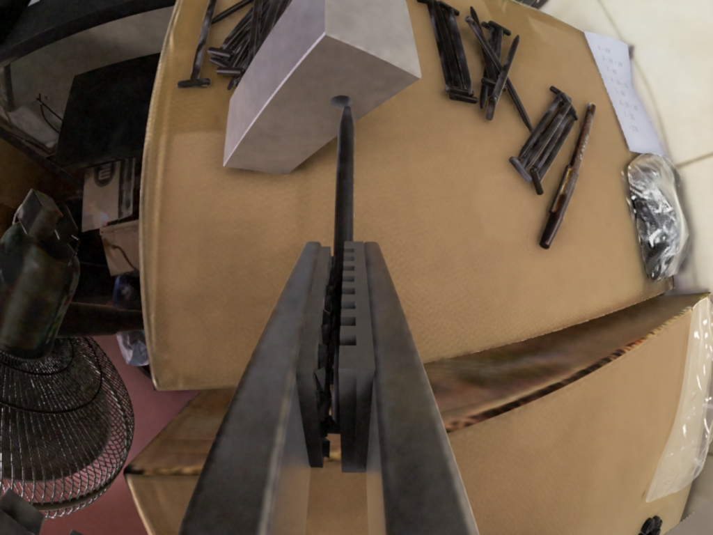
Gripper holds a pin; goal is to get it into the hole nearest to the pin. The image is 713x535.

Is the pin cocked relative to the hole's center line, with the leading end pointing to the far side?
yes
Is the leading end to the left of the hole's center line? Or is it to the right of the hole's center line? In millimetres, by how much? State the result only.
right, 2 mm
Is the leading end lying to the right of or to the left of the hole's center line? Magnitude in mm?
right, 2 mm
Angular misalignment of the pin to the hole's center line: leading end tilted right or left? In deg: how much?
right, 3°
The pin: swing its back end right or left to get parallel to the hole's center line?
right
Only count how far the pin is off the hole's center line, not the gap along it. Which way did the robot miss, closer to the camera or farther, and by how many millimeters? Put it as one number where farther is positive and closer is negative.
-2 mm
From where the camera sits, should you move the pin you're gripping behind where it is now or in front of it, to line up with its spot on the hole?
Behind
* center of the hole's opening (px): [341, 101]
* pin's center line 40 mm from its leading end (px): [343, 232]
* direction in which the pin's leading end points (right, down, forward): [0.01, -0.98, 0.20]
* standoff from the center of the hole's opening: 4 mm
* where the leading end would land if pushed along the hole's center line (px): [346, 96]
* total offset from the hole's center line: 3 mm
